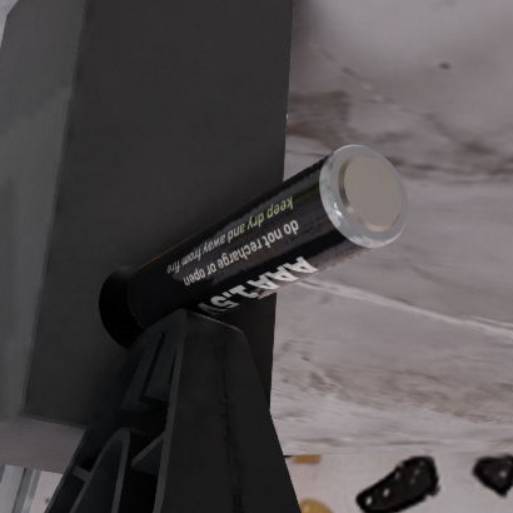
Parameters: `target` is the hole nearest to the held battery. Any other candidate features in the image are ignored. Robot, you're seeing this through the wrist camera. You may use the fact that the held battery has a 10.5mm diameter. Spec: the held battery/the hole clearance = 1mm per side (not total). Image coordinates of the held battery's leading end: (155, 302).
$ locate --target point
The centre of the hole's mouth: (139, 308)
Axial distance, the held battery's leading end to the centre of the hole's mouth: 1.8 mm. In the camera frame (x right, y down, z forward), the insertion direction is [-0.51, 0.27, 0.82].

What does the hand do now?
Shift the held battery 2 mm nearer to the camera. Then guide it straight in.
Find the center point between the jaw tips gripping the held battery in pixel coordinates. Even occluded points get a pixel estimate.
(184, 329)
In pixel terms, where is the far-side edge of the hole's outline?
(173, 292)
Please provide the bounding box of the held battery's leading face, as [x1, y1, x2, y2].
[123, 267, 186, 337]
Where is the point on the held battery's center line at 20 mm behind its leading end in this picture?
(234, 261)
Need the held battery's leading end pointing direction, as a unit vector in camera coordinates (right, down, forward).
[-0.50, 0.29, 0.82]
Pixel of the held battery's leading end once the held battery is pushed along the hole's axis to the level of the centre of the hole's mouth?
(148, 305)
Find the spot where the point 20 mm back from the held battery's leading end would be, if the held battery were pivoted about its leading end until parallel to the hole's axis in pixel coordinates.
(236, 264)
